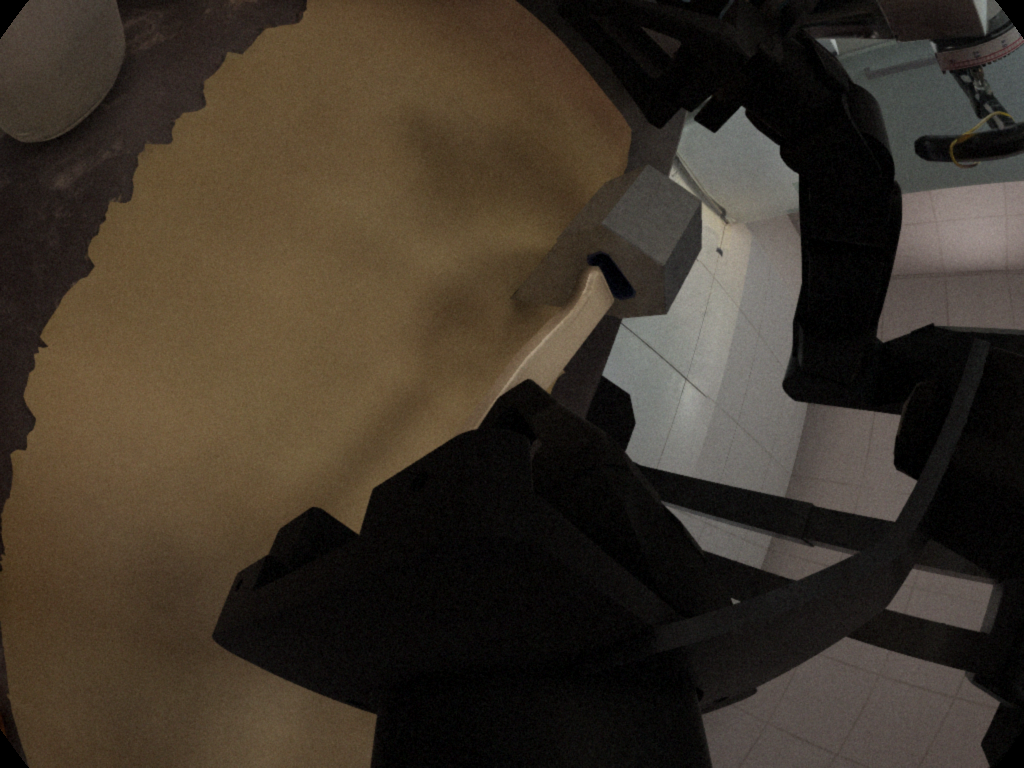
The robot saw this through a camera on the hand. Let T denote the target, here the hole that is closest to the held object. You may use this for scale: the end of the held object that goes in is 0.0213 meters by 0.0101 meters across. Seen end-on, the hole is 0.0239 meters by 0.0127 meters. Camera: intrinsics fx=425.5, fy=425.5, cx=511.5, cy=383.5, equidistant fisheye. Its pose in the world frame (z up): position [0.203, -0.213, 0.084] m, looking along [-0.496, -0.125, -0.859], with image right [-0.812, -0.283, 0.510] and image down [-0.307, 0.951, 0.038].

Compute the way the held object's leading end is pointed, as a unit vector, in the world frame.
[-0.40, -0.91, 0.06]

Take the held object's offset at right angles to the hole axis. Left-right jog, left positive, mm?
-2.0 mm

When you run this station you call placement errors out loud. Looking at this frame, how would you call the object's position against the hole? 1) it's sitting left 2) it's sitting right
1

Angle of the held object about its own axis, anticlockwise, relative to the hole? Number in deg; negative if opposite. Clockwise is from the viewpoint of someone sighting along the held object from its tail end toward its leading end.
-17

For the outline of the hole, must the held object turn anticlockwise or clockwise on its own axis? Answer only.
anticlockwise

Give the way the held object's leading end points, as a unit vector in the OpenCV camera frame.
[0.62, -0.75, 0.26]

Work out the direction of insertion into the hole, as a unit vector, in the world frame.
[-0.37, -0.93, 0.00]

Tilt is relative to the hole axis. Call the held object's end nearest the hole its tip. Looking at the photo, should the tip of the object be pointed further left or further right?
It should be pointed further left.

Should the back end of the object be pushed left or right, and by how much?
Right, 4°

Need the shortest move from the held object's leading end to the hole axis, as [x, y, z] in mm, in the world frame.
[-1.7, 0.7, 0.9]

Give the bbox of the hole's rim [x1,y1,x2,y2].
[589, 253, 633, 298]

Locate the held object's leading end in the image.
(601, 282)

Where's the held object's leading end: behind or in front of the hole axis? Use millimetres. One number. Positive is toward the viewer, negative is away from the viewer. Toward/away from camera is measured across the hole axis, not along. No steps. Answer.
0.1

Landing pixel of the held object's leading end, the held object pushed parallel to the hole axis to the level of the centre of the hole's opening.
(607, 273)

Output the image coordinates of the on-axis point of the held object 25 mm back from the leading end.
(567, 323)

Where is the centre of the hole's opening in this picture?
(611, 276)

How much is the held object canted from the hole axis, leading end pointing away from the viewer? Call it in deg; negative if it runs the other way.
-2

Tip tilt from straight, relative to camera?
2° toward the camera.

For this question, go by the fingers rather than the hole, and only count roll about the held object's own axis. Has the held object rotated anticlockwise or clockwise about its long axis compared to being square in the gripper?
clockwise
